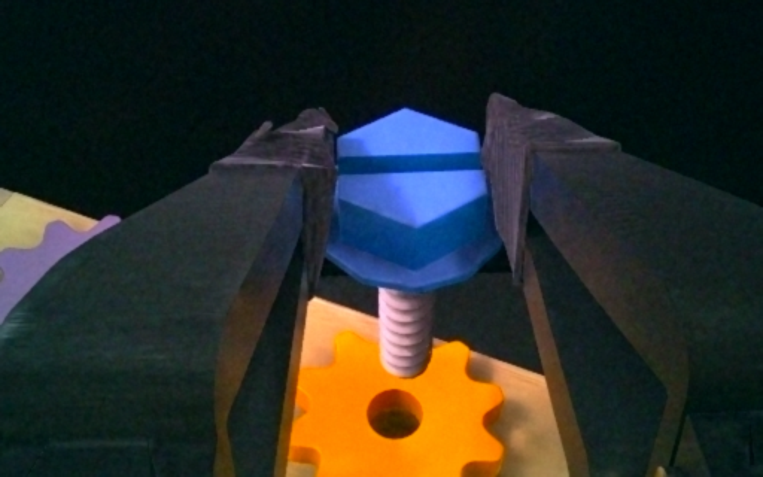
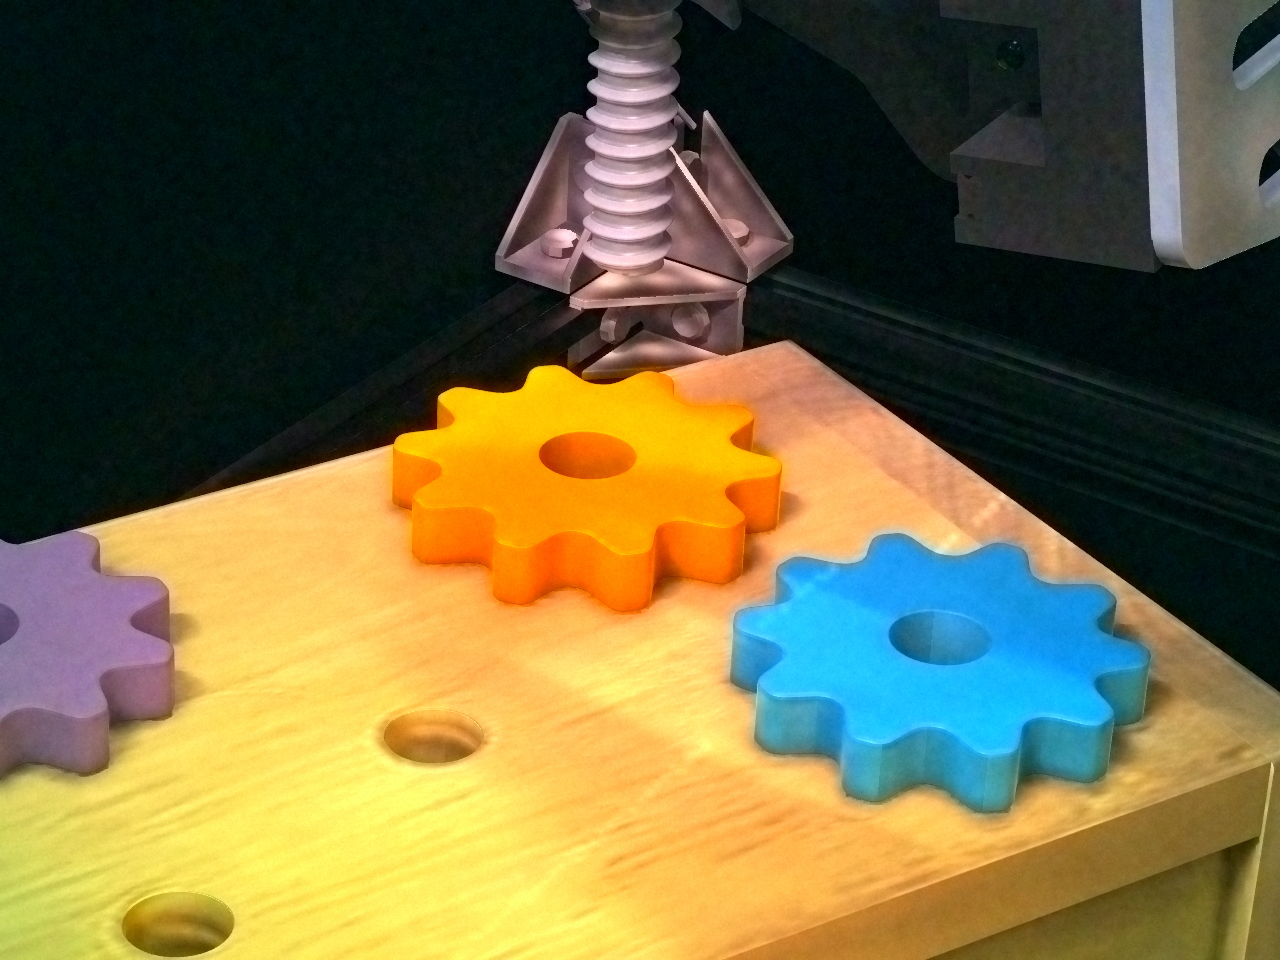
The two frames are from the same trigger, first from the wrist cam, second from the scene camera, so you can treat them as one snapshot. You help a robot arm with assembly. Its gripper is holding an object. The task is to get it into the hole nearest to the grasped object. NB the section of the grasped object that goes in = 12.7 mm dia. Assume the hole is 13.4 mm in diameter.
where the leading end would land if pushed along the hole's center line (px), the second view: (614, 457)
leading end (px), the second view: (623, 260)
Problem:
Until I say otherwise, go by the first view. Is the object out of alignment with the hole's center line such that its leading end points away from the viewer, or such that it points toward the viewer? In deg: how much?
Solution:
0°
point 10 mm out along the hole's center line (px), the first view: (395, 392)
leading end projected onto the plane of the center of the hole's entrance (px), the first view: (402, 425)
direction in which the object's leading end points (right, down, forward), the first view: [0.01, 0.64, 0.77]
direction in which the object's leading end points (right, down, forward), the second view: [-0.04, 0.86, 0.51]
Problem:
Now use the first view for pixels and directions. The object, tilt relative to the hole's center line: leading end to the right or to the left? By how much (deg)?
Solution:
right, 1°
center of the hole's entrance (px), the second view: (587, 454)
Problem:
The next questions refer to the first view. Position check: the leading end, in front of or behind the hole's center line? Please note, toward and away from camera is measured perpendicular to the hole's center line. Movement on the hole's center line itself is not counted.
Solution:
in front
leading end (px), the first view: (405, 357)
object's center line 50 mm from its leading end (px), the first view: (409, 199)
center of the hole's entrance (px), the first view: (395, 413)
